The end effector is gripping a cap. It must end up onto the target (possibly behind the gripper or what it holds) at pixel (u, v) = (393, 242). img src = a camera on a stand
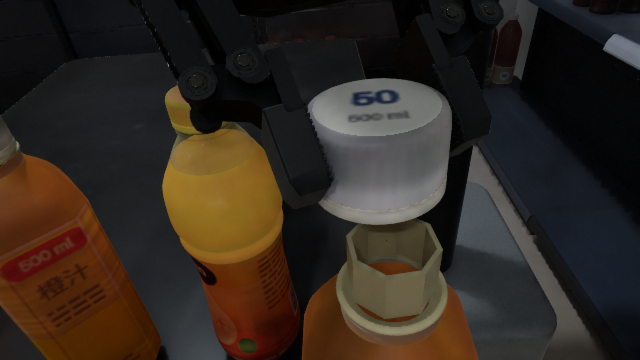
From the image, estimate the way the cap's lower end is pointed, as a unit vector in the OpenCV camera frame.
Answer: [0.10, 0.81, 0.58]
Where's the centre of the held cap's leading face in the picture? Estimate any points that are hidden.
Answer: (377, 180)
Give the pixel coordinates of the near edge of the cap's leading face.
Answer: (374, 225)
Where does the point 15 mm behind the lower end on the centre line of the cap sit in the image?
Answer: (376, 127)
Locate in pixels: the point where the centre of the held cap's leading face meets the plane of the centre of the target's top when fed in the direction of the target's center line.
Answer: (376, 244)
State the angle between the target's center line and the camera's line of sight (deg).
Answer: 44
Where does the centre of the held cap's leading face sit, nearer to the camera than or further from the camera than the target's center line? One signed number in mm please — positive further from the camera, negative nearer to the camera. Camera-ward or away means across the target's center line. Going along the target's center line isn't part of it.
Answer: -1.2
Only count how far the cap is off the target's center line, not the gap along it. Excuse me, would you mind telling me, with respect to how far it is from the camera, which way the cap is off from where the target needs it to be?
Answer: Too near the camera
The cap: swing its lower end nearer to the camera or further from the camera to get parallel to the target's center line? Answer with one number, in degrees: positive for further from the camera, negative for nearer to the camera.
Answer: 1
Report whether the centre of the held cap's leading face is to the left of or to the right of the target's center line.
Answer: Left
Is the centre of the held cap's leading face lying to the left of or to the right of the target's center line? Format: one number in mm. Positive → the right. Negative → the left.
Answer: -4.6
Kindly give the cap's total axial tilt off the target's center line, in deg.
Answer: 2
